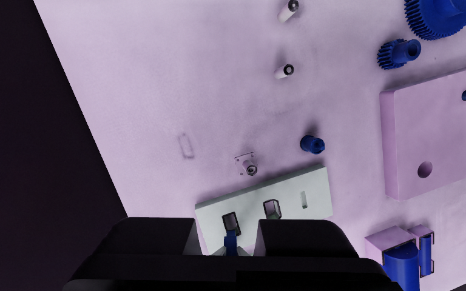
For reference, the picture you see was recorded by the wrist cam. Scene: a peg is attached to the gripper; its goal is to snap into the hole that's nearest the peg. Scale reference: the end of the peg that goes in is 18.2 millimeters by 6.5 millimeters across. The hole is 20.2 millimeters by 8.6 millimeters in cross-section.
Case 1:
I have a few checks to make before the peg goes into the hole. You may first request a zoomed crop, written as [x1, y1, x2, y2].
[190, 191, 290, 291]
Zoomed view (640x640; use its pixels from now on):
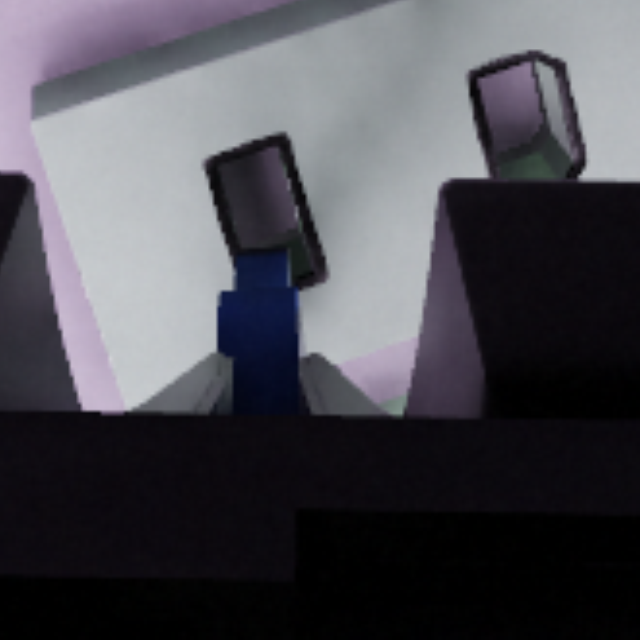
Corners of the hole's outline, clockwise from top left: x=214, y=165, x=279, y=144, x=316, y=274, x=254, y=296
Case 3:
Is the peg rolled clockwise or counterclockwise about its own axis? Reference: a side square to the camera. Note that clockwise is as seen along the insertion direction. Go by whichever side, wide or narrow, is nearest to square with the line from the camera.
Counterclockwise
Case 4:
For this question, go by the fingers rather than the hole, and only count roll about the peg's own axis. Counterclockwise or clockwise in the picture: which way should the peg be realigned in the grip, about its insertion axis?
clockwise
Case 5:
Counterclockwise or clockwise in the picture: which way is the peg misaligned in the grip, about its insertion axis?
counterclockwise
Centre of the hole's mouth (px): x=266, y=221
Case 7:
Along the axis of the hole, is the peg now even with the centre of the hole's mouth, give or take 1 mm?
No
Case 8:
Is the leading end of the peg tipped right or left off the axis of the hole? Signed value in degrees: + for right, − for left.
12
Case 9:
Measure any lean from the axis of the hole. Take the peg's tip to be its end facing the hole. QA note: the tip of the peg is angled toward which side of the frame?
Right
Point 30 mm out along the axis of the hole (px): x=316, y=386
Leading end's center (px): x=269, y=308
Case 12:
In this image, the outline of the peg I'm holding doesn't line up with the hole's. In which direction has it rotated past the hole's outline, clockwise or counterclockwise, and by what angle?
Clockwise, 8°.
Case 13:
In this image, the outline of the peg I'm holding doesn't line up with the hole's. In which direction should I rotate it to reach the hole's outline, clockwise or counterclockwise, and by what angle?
Counterclockwise, 8°.
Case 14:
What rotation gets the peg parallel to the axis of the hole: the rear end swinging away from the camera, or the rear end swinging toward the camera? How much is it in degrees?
Toward, 1°
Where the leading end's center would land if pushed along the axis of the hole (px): x=262, y=282
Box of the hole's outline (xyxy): [214, 144, 316, 296]
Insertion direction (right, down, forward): [-0.19, -0.20, 0.96]
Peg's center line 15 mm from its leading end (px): x=266, y=402
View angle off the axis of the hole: 35°
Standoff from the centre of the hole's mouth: 5.1 mm
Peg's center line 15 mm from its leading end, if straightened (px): x=293, y=392
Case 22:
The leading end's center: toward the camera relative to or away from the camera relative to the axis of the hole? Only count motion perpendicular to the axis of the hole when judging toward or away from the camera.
Away
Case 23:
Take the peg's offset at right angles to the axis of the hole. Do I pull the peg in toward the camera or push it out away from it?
Pull it in toward the camera, 8.5 mm.
